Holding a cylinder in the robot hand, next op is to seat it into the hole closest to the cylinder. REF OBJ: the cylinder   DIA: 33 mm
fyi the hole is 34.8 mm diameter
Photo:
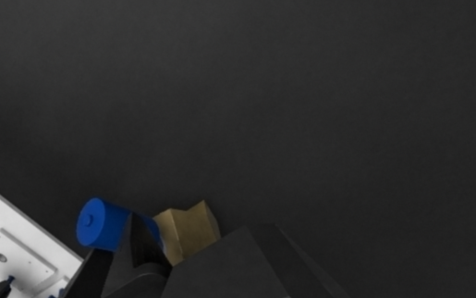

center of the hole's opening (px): (149, 251)
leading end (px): (144, 236)
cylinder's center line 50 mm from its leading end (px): (99, 223)
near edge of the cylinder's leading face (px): (160, 236)
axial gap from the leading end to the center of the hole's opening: 8 mm
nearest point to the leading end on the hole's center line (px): (142, 251)
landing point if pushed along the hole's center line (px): (151, 236)
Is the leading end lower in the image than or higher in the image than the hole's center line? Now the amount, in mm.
higher, 12 mm
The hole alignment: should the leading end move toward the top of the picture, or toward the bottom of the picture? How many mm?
down, 12 mm
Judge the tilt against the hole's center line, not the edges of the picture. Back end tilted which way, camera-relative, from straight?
Toward the camera.
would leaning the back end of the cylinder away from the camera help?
yes
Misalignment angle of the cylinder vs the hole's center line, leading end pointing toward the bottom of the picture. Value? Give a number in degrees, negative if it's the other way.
8.2
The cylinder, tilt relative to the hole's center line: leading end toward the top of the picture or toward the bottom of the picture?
down
